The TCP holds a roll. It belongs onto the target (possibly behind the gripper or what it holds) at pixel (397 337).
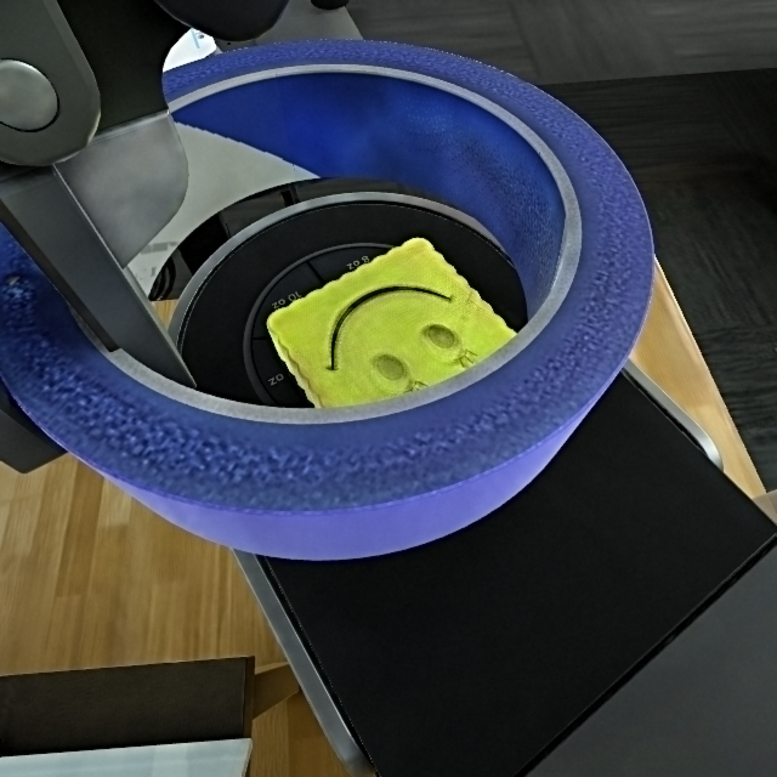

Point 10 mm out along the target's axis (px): (398, 314)
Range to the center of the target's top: 12.1 cm
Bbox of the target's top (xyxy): [258, 231, 544, 476]
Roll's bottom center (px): (337, 297)
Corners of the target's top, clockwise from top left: (258, 317), (421, 231), (544, 359), (366, 476)
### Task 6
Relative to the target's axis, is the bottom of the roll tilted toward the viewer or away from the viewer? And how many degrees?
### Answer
Toward, 4 degrees
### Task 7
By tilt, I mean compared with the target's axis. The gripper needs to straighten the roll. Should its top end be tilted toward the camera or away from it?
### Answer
toward
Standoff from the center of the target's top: 22 mm
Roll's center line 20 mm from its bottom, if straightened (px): (324, 224)
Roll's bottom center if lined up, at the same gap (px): (398, 280)
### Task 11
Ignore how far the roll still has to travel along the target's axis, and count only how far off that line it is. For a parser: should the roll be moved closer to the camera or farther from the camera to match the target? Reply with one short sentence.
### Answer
It should be moved farther from the camera.
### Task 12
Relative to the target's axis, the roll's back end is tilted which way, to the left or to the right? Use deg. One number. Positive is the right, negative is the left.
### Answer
1
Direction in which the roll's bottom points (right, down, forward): [-0.01, 0.51, 0.86]
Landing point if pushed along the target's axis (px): (346, 353)
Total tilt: 4 degrees
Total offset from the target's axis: 13 mm
